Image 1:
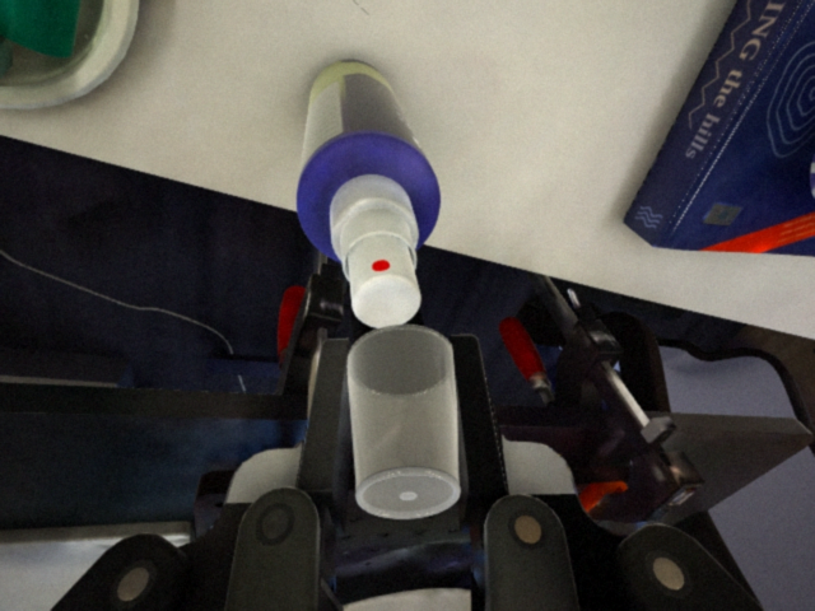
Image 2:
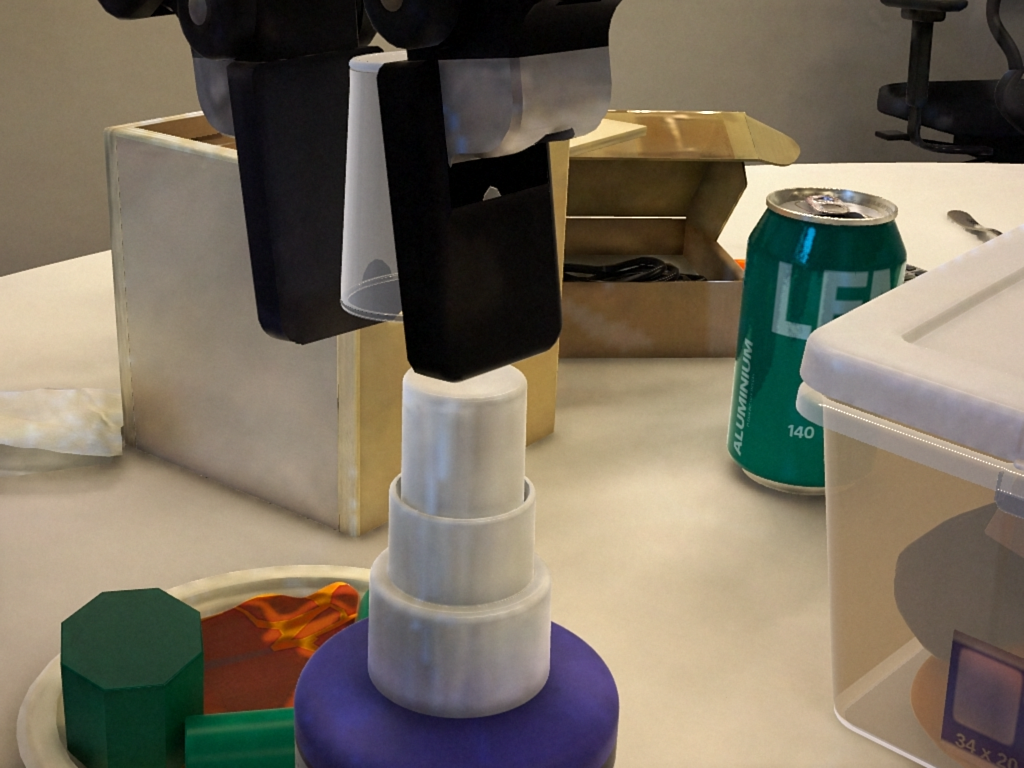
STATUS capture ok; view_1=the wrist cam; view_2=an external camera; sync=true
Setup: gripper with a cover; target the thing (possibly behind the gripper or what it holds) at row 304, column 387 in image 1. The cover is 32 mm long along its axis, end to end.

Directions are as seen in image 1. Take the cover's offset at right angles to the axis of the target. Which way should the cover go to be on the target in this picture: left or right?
left
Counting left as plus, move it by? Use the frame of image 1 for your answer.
1 mm
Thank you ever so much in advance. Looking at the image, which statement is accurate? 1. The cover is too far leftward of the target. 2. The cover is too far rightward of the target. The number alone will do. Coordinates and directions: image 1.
2
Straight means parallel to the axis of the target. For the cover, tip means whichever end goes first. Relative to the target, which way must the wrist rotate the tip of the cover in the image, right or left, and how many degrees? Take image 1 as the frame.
Left, 6 degrees
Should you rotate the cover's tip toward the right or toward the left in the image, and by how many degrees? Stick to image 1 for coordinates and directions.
Toward the left, 6°
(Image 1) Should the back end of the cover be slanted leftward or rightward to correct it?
It should be slanted rightward.
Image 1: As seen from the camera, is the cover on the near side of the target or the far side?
far
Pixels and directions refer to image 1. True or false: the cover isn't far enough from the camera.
False
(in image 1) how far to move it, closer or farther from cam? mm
closer, 7 mm
